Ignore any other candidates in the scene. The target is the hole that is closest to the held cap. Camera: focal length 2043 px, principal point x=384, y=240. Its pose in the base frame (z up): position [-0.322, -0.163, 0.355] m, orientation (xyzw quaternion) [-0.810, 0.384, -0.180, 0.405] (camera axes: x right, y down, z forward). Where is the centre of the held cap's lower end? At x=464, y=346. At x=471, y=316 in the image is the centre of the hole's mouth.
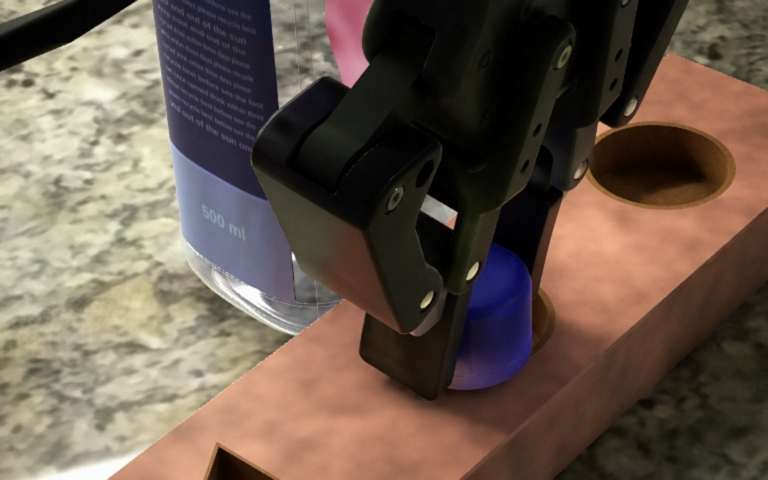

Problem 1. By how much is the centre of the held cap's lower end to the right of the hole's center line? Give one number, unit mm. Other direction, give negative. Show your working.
Bottom at x=464, y=346, hole at x=471, y=316
Gap along the axis ≈ 0.6 mm
Pushed straight in, it lands at x=464, y=348
Its miss has a component of 6.0 px to the left
Scale that way ≈ 4.29 px/mm
Offset = 6.0 / 4.29 = 1.4 mm
Final answer: -1.4
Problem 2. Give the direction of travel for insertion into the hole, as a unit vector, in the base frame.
[0.00, 0.00, -1.00]
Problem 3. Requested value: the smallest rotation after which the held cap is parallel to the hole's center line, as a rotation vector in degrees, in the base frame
[1, 0, 0]
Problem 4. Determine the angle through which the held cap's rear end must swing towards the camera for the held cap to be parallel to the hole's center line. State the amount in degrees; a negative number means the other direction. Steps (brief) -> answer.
If it were straight, the held cap would be seen about 50° from end-on
It's seen about 50° from end-on
Its rear end leans 50 - 50 = 0°
Final answer: 0
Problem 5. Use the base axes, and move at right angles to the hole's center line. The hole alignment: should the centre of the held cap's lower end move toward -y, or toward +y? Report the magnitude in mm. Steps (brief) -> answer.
Move to the right ≈ 1.4 mm, along [0.61, -0.79, 0.00]
Move further from the camera ≈ 11.7 mm, along [0.79, 0.61, 0.00]
y: 1.4 × -0.79 + 11.7 × 0.61 = 6.0 mm
Final answer: 6.0 mm +y
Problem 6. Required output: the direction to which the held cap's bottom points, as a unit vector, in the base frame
[0.01, -0.01, -1.00]
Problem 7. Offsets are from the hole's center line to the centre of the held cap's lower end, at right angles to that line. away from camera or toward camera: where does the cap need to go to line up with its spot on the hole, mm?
away from camera, 11.7 mm
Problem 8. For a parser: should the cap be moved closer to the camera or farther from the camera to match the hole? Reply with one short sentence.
It should be moved farther from the camera.
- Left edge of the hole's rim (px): x=394, y=315
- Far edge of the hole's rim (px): x=471, y=268
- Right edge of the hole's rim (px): x=548, y=316
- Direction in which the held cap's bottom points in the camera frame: [0.03, 0.80, 0.61]
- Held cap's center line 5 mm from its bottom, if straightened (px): x=465, y=329
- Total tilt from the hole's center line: 1 degree
